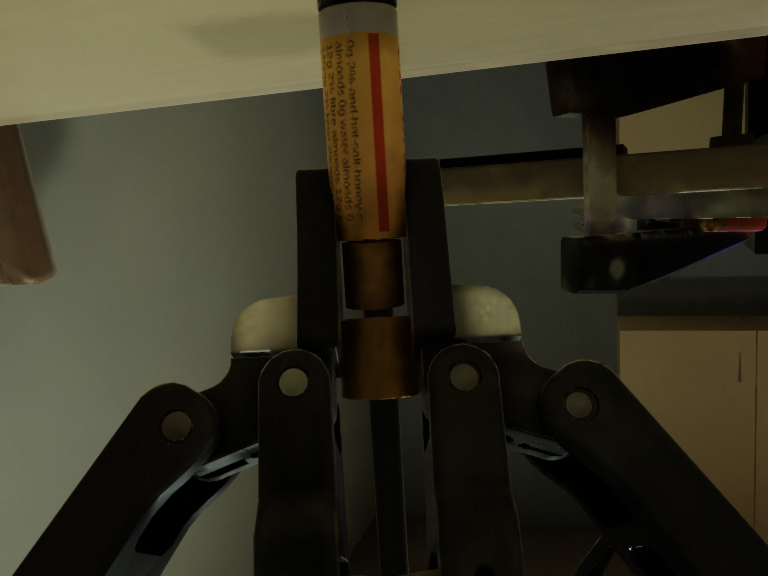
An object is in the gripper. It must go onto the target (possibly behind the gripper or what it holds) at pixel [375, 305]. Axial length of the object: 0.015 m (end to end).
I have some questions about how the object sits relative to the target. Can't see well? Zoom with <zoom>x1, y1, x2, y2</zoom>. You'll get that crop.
<zoom>300, 290, 440, 430</zoom>
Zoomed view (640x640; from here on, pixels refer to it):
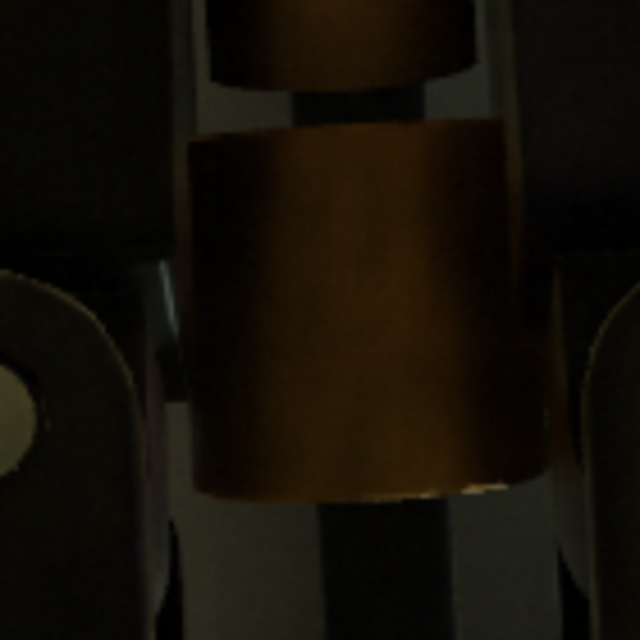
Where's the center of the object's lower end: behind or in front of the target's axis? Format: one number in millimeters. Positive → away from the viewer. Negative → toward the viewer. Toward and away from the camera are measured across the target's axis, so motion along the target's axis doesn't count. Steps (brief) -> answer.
Leading end at (350, 127), target at (343, 69)
Gap along the axis ≈ 2.5 mm
Pushed straight on, it lands at (346, 69)
Its miss has a component of 0.7 px toward the viewer
Scale that way ≈ 3.52 px/mm
Offset = 0.7 / 3.52 = 0.2 mm
Answer: -0.2
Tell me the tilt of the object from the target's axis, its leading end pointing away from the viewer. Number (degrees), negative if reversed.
11
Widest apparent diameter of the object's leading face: 355 px
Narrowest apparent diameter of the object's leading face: 7 px
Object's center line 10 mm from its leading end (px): (363, 359)
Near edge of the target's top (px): (344, 90)
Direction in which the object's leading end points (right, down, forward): [-0.06, -1.00, 0.06]
